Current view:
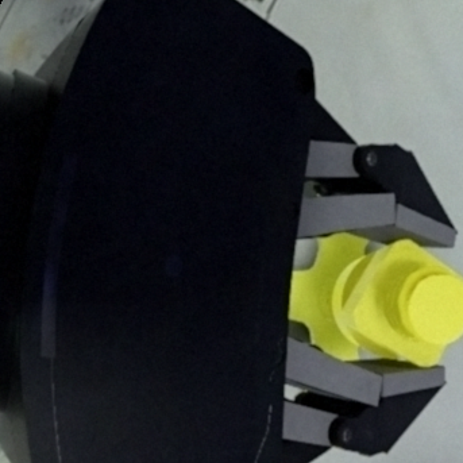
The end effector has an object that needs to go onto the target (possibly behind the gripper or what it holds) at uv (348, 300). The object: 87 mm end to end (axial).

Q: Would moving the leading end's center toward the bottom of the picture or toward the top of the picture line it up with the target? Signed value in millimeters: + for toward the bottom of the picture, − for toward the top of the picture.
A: -1
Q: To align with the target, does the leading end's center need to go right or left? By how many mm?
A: left, 13 mm
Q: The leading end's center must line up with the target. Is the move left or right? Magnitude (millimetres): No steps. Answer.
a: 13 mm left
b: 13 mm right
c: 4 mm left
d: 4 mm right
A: a
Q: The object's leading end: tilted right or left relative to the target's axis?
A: right
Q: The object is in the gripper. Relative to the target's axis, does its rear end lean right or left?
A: left
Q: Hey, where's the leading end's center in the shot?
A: (377, 302)
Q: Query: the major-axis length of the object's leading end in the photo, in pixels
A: 95 px
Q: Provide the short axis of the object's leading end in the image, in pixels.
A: 88 px
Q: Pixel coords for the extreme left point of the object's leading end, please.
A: (332, 302)
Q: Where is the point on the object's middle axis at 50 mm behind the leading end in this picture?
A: (405, 303)
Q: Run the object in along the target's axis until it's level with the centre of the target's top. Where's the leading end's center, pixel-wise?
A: (375, 302)
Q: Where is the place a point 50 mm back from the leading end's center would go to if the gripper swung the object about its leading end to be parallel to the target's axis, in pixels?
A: (413, 303)
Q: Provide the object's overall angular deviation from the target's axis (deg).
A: 4 degrees
